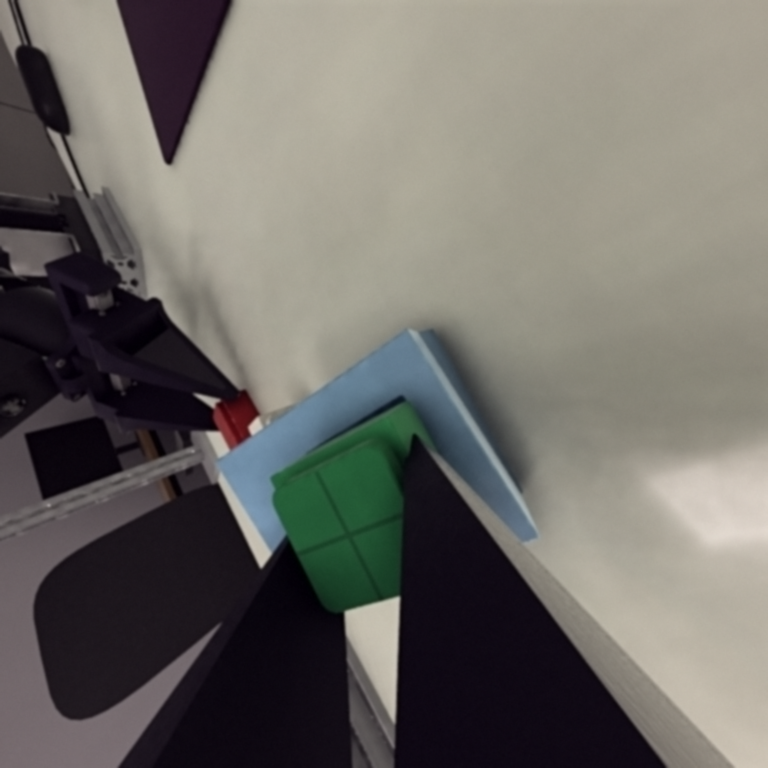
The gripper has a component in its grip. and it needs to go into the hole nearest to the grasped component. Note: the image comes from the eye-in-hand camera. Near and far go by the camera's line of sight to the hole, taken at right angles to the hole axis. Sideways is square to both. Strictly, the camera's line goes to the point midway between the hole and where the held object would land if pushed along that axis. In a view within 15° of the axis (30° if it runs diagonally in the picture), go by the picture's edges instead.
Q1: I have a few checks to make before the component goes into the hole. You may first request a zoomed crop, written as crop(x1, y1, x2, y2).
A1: crop(230, 300, 530, 600)
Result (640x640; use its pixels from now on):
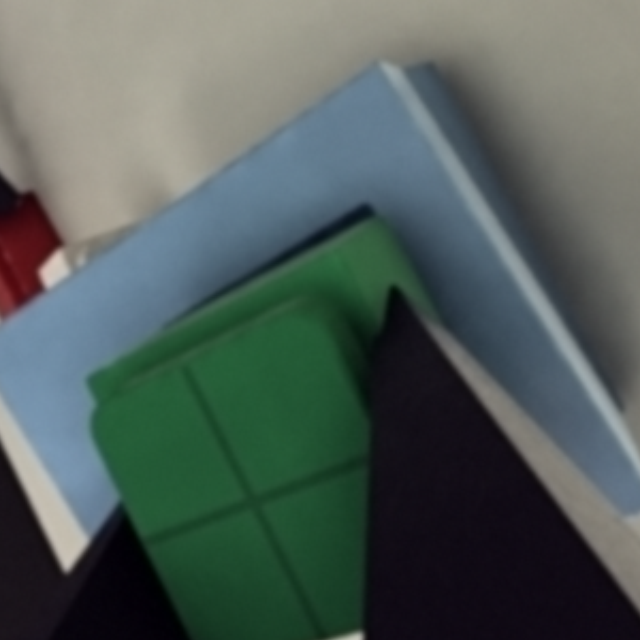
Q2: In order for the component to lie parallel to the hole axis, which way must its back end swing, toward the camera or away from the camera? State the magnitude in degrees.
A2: Away, 1°
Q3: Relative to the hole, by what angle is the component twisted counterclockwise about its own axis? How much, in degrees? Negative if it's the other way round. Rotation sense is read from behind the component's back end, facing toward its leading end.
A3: -3
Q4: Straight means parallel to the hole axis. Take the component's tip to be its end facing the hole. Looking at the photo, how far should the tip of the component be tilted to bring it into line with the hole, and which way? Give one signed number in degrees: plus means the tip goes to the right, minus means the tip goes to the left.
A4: -3°
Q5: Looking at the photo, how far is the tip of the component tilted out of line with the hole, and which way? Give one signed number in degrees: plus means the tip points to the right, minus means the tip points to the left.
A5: 3°
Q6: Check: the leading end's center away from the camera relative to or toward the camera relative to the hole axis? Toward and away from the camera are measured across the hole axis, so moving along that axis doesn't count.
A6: Toward
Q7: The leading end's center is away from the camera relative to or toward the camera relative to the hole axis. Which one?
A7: Toward
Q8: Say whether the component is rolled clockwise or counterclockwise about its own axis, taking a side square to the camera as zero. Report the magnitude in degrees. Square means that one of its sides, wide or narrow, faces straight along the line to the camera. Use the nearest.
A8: Clockwise, 29°
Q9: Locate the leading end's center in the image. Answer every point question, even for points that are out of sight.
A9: [334, 380]
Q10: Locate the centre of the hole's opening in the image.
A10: [328, 382]
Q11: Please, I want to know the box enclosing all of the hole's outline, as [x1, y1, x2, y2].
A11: [158, 200, 524, 543]
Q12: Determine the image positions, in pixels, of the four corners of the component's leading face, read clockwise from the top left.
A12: [180, 317], [382, 212], [513, 454], [291, 531]
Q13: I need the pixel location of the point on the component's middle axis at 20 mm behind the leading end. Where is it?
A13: [272, 474]
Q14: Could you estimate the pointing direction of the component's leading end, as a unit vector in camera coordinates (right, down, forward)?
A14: [0.29, -0.10, 0.95]
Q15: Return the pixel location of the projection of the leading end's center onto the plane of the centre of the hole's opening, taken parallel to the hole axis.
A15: [337, 374]
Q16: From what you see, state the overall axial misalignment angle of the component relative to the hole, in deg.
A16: 4°
